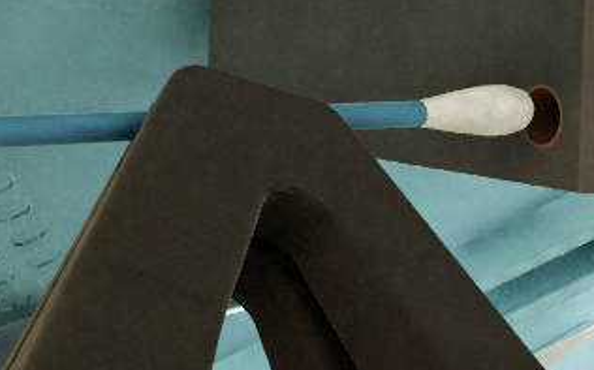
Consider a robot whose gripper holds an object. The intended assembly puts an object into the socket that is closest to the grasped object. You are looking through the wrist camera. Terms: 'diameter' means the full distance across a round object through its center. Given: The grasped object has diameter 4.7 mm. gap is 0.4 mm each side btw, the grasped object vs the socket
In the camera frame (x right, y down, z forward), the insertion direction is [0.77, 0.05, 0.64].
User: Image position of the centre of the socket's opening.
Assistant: [541, 116]
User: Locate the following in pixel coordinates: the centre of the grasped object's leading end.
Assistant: [527, 108]
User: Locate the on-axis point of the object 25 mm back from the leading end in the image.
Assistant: [330, 117]
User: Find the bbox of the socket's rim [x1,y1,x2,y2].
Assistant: [522, 87, 559, 144]
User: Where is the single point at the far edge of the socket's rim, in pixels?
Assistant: [522, 116]
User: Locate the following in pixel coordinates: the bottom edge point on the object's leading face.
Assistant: [528, 129]
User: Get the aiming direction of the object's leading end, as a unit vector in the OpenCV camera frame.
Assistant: [0.68, 0.04, 0.73]
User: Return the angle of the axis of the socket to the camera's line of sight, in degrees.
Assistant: 49
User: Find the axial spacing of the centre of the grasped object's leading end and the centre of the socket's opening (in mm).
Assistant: 2
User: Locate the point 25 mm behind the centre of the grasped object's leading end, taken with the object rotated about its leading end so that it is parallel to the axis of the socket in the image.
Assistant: [308, 112]
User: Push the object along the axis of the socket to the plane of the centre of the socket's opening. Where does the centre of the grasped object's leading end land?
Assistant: [541, 108]
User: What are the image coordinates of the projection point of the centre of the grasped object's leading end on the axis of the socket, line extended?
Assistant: [527, 116]
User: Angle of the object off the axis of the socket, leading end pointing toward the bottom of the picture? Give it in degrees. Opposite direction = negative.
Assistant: -1
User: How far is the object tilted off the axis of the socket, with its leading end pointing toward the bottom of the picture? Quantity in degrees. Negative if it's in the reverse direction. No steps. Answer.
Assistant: -1
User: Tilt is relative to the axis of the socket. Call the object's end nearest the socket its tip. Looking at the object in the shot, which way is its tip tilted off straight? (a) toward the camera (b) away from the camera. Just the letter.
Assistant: b
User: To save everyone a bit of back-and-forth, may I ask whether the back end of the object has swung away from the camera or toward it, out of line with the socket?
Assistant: Toward
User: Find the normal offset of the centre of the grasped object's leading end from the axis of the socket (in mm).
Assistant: 1
